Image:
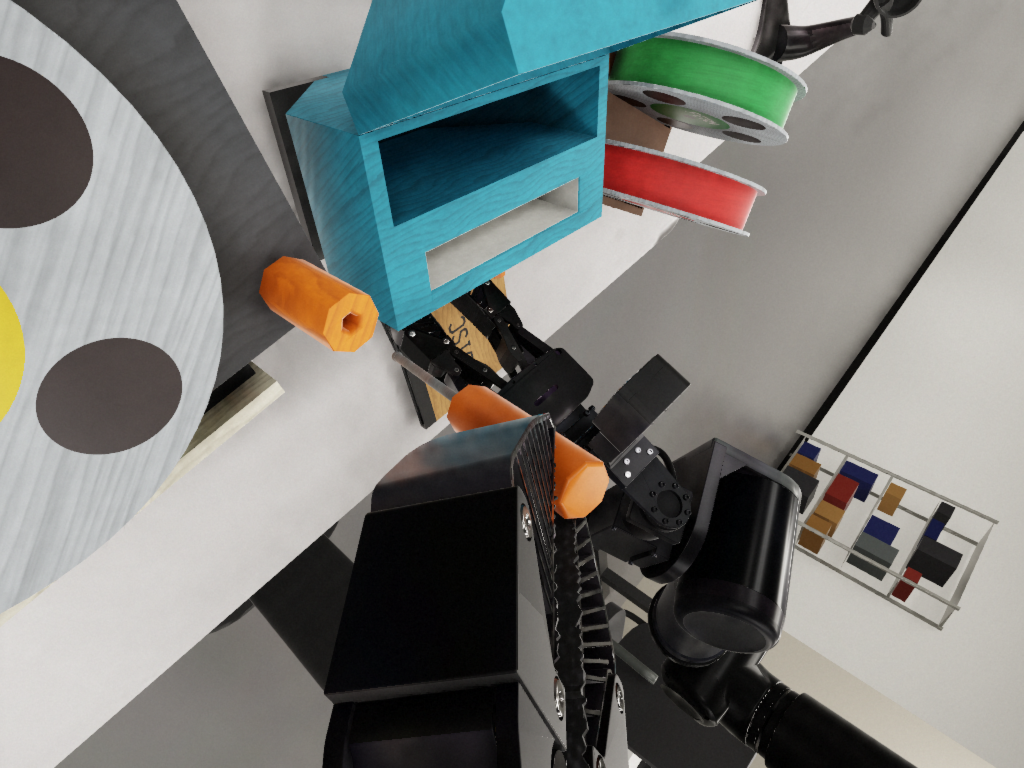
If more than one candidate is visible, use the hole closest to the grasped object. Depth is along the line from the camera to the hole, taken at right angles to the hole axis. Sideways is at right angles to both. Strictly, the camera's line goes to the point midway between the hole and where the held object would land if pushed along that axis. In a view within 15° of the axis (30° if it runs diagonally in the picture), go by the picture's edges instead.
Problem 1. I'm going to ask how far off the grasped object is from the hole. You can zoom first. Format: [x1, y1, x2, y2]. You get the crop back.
[300, 240, 490, 430]
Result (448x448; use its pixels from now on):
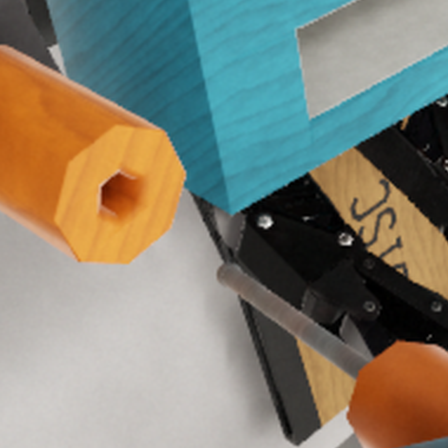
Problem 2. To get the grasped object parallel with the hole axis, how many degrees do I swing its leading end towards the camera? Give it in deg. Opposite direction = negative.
15
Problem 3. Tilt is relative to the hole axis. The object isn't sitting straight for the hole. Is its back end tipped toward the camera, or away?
Toward
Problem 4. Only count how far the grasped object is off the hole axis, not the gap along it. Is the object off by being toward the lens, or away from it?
Away from the lens, 2.6 mm.
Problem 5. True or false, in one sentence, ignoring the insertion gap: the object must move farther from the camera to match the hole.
False, it must not move farther from the camera.
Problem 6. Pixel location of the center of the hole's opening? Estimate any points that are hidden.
[123, 196]
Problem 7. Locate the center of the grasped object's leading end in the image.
[223, 271]
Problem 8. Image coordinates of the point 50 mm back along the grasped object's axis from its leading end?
[405, 401]
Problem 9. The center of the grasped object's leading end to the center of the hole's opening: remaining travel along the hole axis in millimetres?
23.4 mm
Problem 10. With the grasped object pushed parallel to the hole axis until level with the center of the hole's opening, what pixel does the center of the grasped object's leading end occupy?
[128, 213]
